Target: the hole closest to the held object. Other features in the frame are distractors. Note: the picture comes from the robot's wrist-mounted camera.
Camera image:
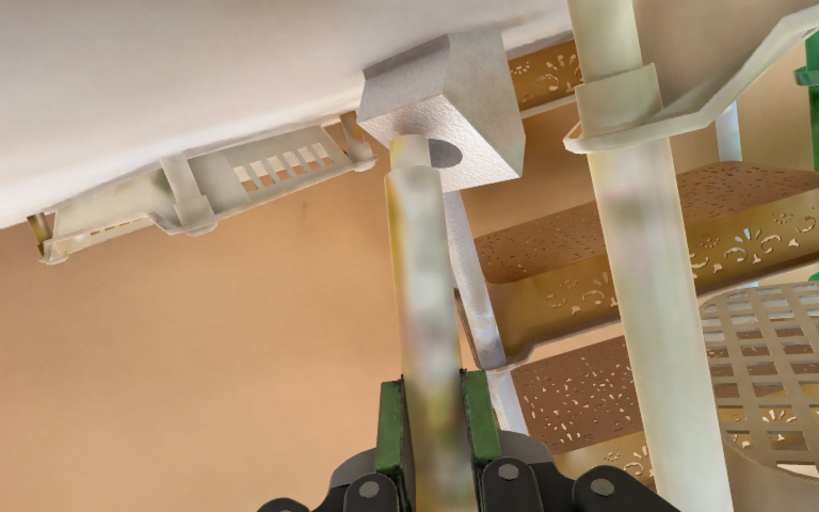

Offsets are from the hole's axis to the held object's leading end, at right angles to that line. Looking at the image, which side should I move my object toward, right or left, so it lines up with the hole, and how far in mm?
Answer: Right, 10.2 mm
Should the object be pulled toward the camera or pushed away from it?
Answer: pushed
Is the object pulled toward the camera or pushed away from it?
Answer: pulled
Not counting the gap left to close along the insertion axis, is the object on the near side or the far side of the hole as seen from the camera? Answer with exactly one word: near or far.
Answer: near
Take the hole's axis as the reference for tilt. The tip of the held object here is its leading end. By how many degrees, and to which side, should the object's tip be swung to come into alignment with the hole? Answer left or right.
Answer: 15 degrees, right
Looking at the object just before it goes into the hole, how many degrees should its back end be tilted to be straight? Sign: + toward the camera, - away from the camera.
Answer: +9°
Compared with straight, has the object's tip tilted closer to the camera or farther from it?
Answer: Closer to the camera.
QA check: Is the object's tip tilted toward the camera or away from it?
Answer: The tip is tilted 9° toward the camera.
